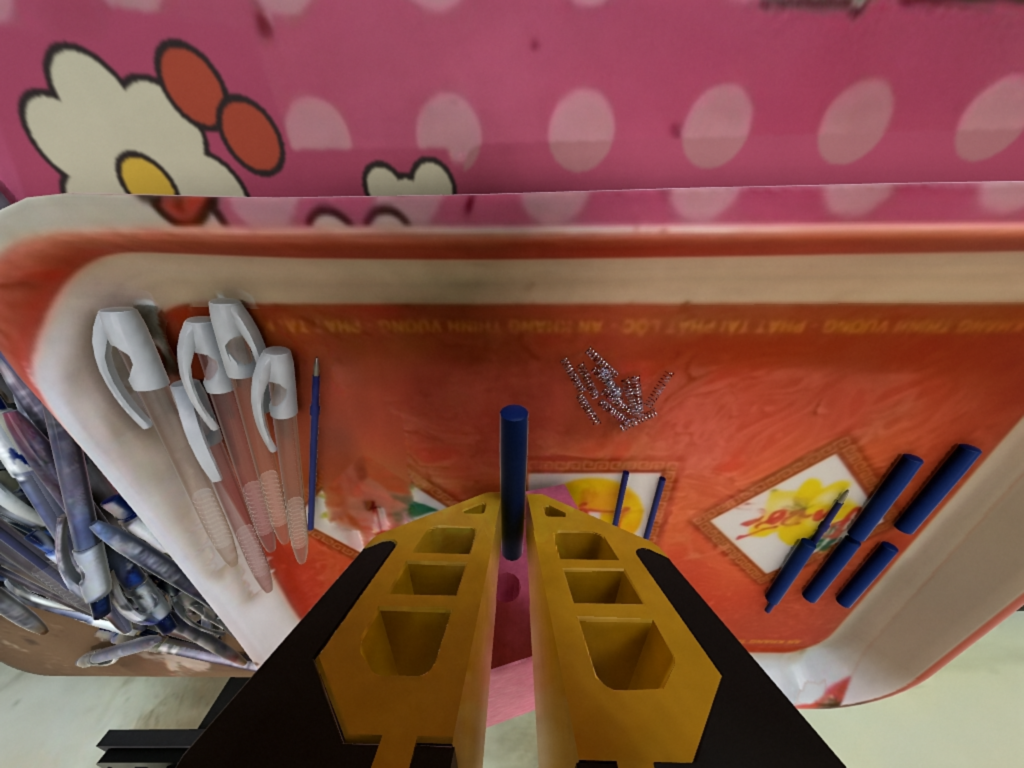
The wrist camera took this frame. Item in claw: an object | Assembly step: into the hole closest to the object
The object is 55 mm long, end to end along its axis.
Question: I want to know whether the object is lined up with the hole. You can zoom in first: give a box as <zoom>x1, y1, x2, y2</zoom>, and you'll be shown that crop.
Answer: <zoom>400, 420, 630, 650</zoom>
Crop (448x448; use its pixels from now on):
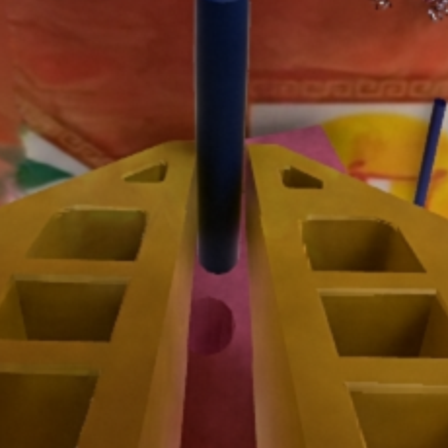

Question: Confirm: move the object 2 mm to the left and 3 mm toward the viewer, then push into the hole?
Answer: Not yet. That move goes the wrong way. Swing the object's rear end 3.8° away from the viewer, pivoting on its leading end. Shift the object 2 mm to the left and 3 mm away from the viewer. Then push it straight in.

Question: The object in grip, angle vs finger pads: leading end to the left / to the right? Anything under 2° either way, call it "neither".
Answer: neither
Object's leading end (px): (218, 255)
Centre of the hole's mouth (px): (207, 325)
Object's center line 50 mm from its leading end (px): (221, 15)
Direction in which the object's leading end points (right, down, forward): [-0.01, 0.86, 0.51]
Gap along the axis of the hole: 24 mm
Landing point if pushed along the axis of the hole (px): (217, 341)
